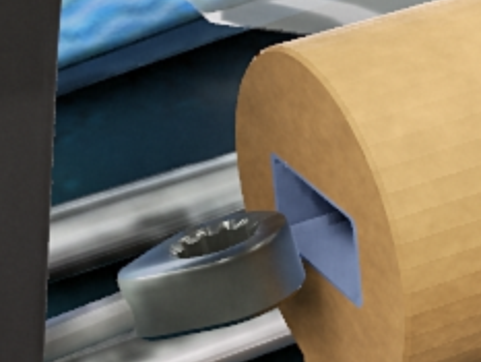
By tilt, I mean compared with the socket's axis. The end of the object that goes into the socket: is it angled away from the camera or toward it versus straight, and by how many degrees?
Toward the camera, 8°
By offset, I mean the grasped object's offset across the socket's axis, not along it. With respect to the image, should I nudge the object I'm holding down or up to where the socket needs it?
up
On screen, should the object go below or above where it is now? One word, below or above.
above
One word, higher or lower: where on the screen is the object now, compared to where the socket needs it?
lower
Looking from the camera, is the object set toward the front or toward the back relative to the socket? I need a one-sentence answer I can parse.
It is set toward the back.
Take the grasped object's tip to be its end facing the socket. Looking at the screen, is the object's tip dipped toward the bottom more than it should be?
No
